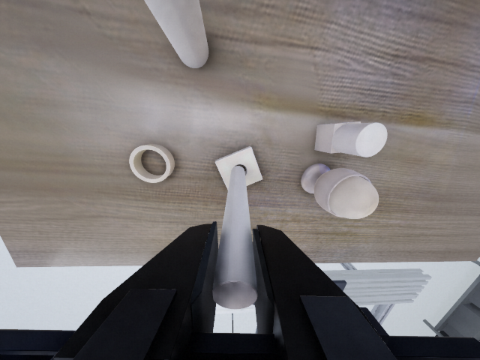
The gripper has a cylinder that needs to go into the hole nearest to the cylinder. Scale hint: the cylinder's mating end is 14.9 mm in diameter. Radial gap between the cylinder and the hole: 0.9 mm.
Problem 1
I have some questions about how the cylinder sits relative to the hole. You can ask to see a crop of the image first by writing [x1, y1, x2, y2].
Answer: [190, 120, 290, 220]
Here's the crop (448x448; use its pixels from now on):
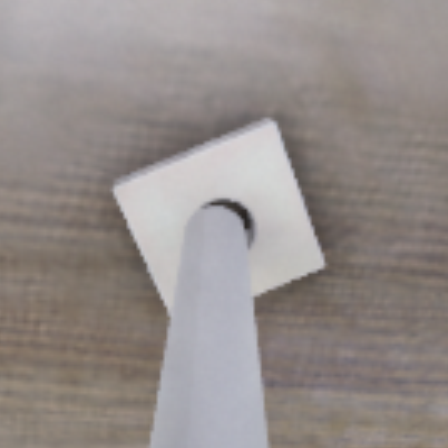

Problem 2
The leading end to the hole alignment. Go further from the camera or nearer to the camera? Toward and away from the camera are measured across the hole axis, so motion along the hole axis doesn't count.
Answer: further

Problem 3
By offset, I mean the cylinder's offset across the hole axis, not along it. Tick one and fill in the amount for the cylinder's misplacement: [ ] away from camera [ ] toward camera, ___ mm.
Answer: Toward camera, 5.0 mm

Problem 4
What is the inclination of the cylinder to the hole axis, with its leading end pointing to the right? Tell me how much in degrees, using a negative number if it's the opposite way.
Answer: 7.5

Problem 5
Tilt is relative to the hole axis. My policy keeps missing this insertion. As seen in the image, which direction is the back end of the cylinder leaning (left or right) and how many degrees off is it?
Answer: Left, 7.5 degrees

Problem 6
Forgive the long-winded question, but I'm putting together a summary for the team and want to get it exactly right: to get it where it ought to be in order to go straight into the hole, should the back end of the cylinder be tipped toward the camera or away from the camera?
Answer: Toward

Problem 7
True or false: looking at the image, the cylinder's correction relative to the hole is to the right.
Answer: True

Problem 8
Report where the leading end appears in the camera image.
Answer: x=214, y=235

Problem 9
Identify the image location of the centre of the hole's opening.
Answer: x=223, y=231

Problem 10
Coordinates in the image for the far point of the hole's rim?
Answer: x=233, y=260

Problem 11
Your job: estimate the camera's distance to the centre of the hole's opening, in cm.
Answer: 17.3 cm

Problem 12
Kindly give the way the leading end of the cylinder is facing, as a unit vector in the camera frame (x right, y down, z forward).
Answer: [0.01, -0.39, 0.92]

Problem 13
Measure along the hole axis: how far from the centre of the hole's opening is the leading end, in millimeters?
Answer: Unclear at this size: probably 3 to 22 mm. A closer look would settle it.

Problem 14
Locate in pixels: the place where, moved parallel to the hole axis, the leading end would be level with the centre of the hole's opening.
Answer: x=208, y=217

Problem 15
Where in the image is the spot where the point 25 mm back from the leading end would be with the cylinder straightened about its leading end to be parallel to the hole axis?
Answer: x=226, y=269

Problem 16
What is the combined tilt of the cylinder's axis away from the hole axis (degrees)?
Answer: 7.7
